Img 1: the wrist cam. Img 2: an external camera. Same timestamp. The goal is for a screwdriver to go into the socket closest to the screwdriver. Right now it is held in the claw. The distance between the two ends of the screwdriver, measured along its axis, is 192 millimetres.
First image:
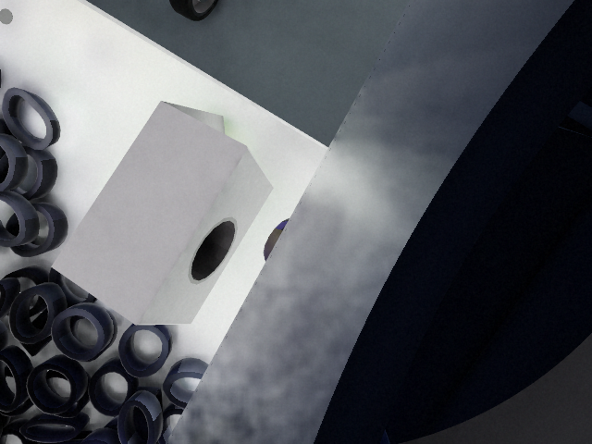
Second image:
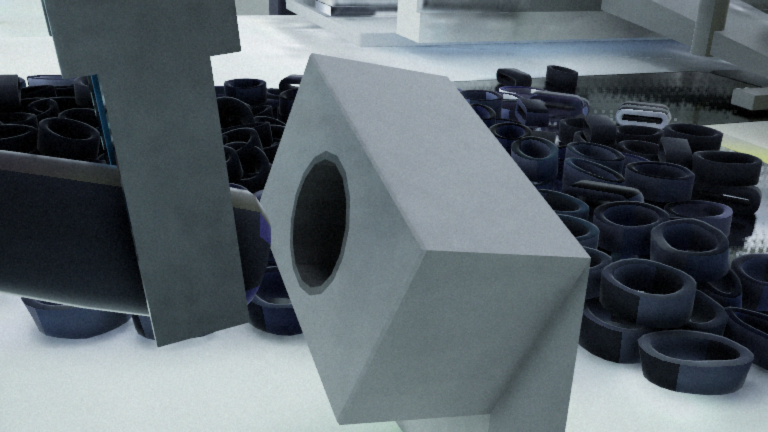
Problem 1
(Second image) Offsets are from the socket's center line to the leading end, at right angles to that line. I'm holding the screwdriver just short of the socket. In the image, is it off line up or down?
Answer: down
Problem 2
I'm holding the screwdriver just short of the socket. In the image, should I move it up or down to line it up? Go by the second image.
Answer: up
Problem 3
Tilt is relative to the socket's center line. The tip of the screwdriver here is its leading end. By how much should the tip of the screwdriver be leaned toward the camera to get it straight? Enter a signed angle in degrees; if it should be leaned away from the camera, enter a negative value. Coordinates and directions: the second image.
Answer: 2°
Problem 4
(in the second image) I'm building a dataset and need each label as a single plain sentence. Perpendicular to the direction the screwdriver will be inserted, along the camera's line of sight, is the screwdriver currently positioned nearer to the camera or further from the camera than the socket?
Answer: It is positioned nearer to the camera.
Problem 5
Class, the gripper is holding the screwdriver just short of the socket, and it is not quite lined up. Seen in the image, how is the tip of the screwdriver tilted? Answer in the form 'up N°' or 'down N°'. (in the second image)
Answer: down 7°
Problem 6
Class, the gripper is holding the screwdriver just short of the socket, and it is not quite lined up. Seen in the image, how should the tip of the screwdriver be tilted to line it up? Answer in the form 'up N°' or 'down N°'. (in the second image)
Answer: up 7°
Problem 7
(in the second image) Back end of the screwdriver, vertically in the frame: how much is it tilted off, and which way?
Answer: 7°, up
